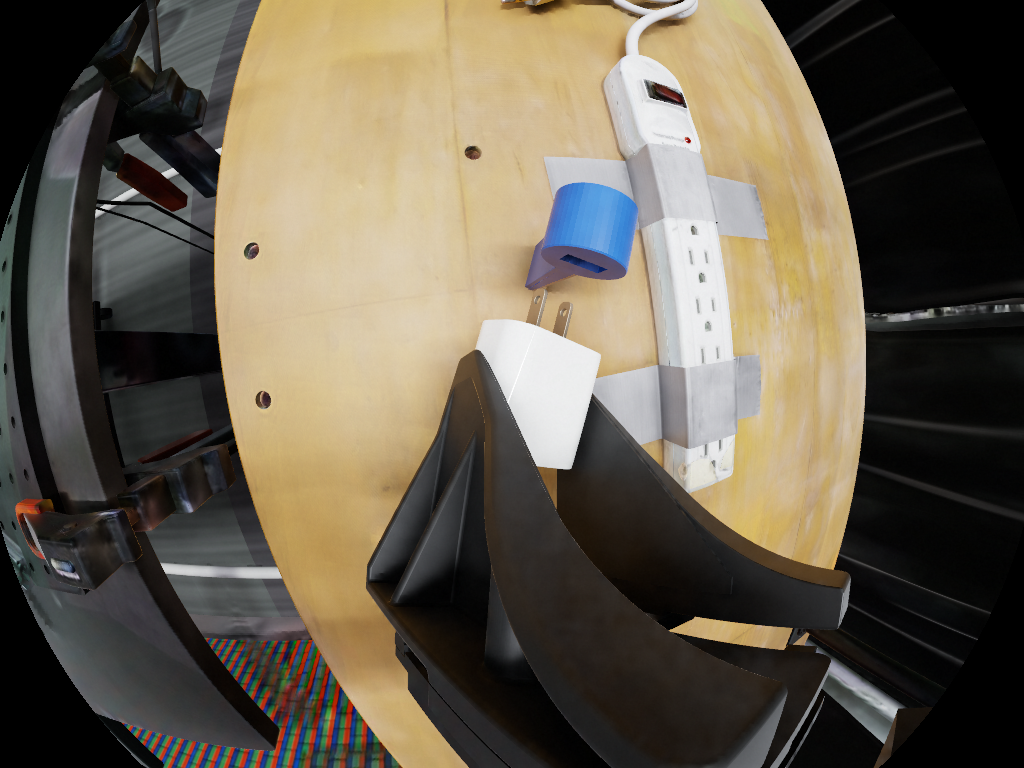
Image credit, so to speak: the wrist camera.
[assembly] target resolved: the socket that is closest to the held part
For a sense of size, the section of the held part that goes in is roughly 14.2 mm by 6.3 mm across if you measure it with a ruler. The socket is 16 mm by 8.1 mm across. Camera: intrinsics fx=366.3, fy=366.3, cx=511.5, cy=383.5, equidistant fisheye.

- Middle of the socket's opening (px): (583,264)
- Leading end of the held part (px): (554,295)
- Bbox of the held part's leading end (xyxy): [534, 287, 574, 303]
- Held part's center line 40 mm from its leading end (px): (526,405)
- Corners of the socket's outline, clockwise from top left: (559,259), (567,254), (607,269), (597,273)
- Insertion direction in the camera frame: [0.25, -0.97, -0.04]
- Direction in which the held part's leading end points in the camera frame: [0.26, -0.97, 0.02]
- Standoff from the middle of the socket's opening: 14.1 mm
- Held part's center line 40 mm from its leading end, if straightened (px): (527,405)

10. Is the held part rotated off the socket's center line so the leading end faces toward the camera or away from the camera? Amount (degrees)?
Away, 3.7°

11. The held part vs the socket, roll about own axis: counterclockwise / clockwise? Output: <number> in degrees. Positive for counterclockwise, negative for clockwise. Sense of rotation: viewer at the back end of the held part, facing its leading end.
-20.6
